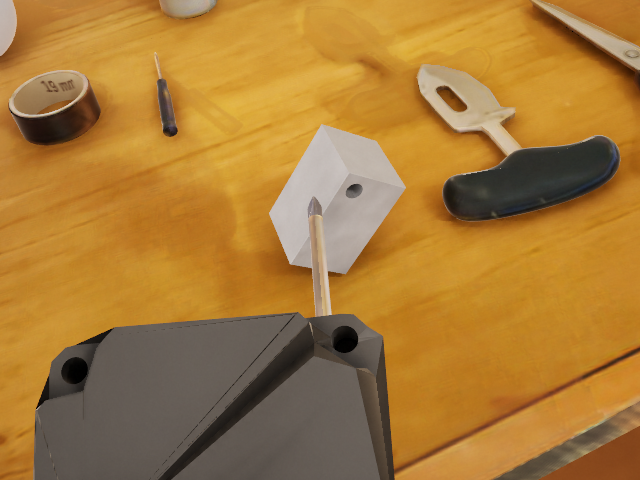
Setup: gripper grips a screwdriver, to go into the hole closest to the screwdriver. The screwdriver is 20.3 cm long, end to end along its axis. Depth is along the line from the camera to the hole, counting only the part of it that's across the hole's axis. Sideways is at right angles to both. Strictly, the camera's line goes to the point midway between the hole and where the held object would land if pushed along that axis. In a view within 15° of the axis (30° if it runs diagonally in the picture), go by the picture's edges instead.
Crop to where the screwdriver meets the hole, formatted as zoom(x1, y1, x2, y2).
zoom(230, 120, 400, 290)
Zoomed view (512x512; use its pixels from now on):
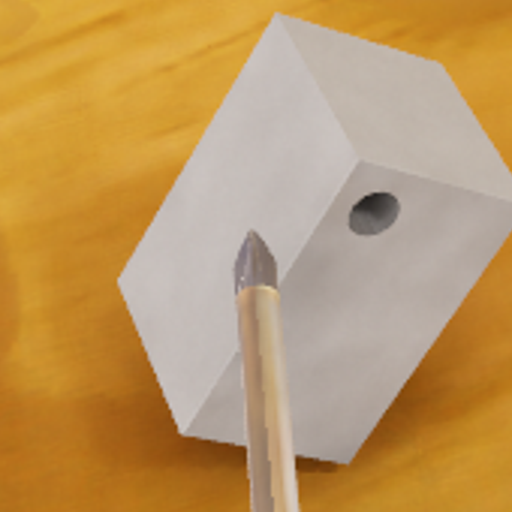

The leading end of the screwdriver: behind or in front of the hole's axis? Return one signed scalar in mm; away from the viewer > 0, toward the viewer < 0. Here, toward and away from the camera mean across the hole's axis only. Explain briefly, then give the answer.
Leading end at (251, 230), hole at (374, 214)
Gap along the axis ≈ 3.3 mm
Pushed straight in, it lands at (243, 213)
Its miss has a component of 62.4 px toward the viewer
Scale that way ≈ 6.09 px/mm
Offset = 62.4 / 6.09 = 10.2 mm
Answer: -10.2

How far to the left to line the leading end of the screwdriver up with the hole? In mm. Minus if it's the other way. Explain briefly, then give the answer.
Leading end at (251, 230), hole at (374, 214)
Gap along the axis ≈ 3.3 mm
Pushed straight in, it lands at (243, 213)
Its miss has a component of 115.3 px to the left
Scale that way ≈ 8.51 px/mm
Offset = 115.3 / 8.51 = 13.5 mm
Answer: -13.5

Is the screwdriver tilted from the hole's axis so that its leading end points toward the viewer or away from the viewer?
toward

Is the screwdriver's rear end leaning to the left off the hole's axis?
yes

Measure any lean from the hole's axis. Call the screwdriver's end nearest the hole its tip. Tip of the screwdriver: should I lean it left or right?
Left.
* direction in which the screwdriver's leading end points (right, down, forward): [-0.07, -0.80, 0.59]
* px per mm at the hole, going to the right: 8.4
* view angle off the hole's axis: 45°
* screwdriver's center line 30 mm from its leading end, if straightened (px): (338, 407)
